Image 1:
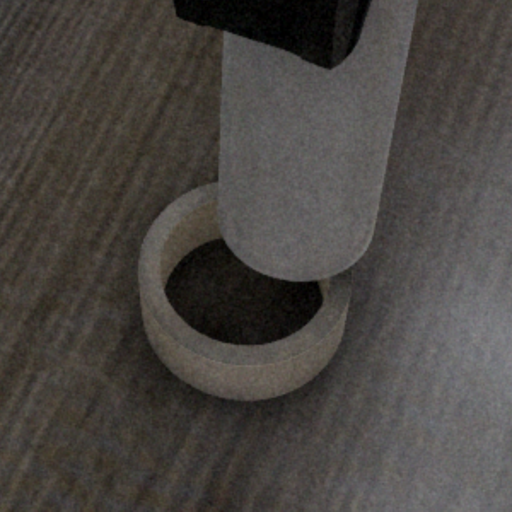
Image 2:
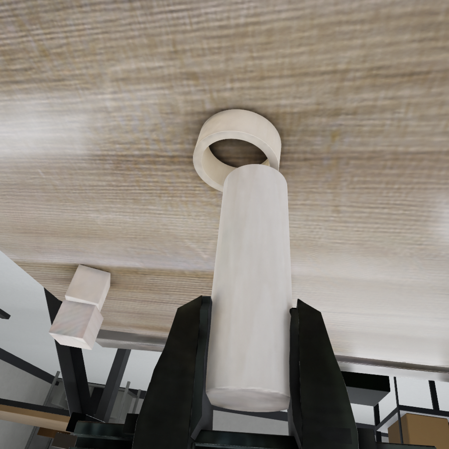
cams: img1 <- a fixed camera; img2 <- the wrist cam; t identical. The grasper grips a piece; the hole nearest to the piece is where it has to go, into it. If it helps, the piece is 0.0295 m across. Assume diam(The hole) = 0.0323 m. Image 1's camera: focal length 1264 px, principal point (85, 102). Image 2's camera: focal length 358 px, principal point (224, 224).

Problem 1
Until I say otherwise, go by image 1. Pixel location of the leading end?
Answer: (295, 217)

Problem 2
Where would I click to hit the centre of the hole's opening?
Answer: (244, 267)

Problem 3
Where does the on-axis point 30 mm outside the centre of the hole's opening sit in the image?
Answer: (248, 182)

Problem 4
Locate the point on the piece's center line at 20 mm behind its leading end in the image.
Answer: (302, 150)

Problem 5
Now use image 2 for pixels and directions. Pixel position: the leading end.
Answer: (255, 187)

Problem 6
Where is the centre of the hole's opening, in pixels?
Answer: (235, 166)

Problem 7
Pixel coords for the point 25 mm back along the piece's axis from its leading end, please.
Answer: (253, 229)

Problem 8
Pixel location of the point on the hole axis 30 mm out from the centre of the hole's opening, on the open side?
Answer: (224, 215)

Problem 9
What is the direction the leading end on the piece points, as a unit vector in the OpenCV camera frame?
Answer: [0.08, -0.78, 0.62]

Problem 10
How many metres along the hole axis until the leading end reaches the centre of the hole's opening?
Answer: 0.007 m

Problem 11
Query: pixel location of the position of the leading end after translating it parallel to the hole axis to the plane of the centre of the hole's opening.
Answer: (256, 175)

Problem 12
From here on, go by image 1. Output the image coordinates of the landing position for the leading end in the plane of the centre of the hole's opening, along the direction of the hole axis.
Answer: (293, 237)

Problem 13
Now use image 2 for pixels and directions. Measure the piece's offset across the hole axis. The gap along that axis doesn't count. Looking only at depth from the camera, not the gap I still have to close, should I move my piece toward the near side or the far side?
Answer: Toward the near side.

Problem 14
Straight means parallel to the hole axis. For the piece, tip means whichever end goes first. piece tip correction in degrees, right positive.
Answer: 4.7

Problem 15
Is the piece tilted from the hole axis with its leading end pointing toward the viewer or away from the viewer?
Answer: away

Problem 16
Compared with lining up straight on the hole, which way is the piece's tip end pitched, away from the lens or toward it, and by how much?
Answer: Away from the lens, 2.5°

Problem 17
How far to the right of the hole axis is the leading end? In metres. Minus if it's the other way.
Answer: 0.011

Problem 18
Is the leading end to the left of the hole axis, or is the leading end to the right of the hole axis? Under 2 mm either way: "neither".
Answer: right
